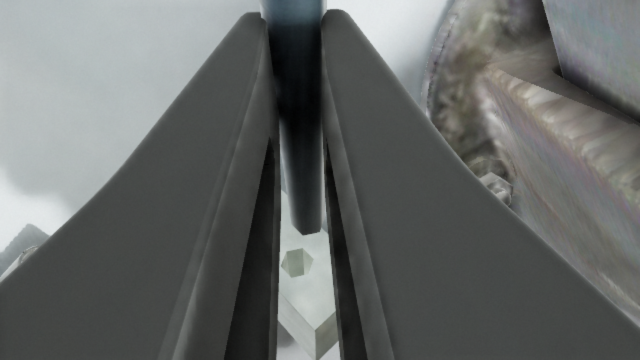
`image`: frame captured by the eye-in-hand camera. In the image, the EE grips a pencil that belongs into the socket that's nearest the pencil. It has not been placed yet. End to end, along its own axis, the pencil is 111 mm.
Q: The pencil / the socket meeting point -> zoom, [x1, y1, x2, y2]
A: [150, 130, 360, 340]
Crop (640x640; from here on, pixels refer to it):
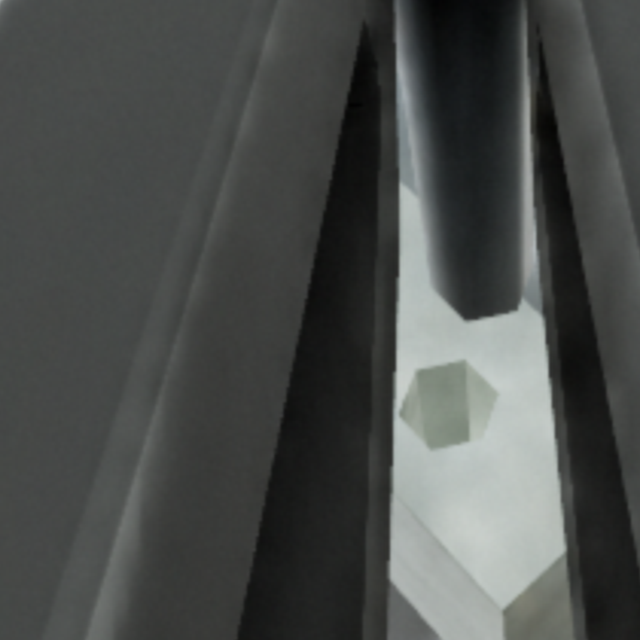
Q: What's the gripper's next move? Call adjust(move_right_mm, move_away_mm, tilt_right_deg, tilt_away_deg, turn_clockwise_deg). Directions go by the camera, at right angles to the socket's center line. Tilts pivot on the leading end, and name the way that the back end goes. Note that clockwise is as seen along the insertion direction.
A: adjust(-3.2, -0.4, 1, 4, 0)
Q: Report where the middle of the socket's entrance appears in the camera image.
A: [448, 404]
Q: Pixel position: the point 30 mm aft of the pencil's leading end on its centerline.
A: [466, 41]
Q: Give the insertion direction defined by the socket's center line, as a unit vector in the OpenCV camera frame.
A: [-0.01, 0.57, 0.82]
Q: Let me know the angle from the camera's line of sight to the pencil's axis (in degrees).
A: 25.1°
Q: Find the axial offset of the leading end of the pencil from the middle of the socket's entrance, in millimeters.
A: 21 mm
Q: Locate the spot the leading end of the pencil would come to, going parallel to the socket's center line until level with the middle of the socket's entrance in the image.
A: [486, 396]
